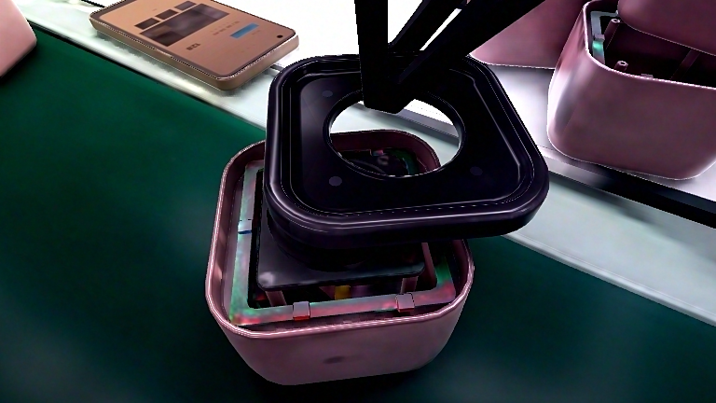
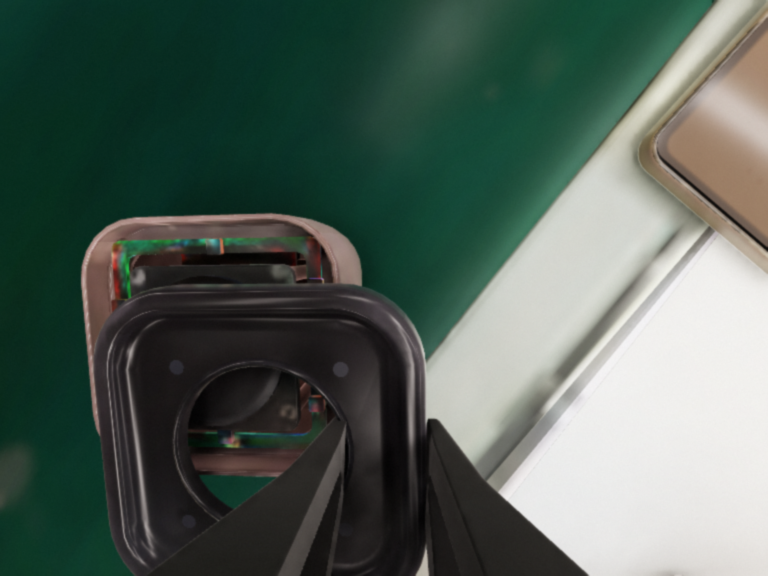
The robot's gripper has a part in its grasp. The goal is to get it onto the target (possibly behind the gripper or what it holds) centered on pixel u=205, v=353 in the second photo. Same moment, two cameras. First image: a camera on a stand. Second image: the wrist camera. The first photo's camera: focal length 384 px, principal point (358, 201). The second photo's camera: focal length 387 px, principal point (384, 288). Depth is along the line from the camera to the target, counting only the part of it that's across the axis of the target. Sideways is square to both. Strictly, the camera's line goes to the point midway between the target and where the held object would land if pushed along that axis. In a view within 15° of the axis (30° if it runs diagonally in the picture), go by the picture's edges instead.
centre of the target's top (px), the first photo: (335, 203)
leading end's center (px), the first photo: (393, 138)
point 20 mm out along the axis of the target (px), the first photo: (331, 161)
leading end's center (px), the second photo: (267, 440)
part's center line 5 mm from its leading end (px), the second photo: (260, 449)
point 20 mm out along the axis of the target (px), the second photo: (163, 373)
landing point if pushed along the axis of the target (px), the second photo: (277, 427)
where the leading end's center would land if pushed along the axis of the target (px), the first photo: (392, 154)
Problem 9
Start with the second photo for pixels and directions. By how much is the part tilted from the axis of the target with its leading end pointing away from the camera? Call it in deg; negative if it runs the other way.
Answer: -1.3
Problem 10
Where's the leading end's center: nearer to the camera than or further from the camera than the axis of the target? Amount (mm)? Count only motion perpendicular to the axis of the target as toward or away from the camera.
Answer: nearer, 2.7 mm
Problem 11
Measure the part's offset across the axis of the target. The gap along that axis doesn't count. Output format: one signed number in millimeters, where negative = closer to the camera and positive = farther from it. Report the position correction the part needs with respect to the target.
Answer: 2.7
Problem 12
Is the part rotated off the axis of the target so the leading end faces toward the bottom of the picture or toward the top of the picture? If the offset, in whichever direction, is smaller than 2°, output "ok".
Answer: ok
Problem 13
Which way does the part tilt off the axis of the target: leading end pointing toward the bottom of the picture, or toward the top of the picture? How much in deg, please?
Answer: up, 0.6°
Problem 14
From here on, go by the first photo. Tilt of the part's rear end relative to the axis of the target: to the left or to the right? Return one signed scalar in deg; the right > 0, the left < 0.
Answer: +1.3
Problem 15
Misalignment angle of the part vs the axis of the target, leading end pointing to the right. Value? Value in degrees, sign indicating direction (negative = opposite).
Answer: -1.3
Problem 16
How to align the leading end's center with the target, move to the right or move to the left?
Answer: left
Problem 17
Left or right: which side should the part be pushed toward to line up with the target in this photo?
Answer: left
